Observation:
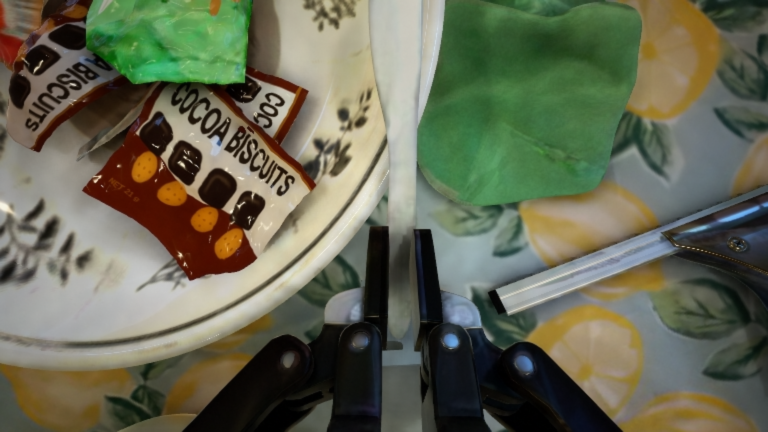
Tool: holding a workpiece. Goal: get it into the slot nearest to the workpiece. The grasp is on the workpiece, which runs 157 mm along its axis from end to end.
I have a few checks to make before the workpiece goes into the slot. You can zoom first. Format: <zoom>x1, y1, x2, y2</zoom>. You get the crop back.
<zoom>360, 250, 480, 370</zoom>
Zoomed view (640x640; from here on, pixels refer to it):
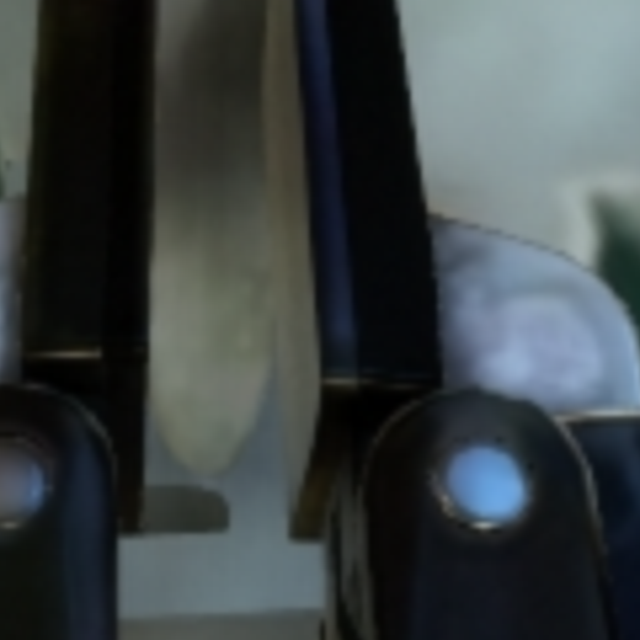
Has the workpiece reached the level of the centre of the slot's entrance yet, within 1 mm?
Yes
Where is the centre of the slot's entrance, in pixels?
(135, 510)
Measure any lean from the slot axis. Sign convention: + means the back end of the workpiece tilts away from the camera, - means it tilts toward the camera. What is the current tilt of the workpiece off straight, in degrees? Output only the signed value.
+9
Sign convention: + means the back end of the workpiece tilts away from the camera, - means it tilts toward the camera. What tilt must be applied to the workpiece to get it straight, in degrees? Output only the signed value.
-9
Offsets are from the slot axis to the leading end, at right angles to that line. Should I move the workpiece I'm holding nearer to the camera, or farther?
I should move it nearer.
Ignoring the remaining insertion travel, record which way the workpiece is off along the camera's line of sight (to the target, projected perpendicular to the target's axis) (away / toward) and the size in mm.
Away, 2.5 mm
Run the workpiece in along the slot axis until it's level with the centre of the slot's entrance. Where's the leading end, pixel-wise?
(209, 476)
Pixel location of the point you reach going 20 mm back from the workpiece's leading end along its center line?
(210, 271)
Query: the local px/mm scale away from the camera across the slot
10.3
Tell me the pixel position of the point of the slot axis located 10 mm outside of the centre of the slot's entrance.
(125, 427)
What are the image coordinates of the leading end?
(209, 474)
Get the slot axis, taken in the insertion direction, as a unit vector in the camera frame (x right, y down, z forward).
[0.09, 0.84, 0.53]
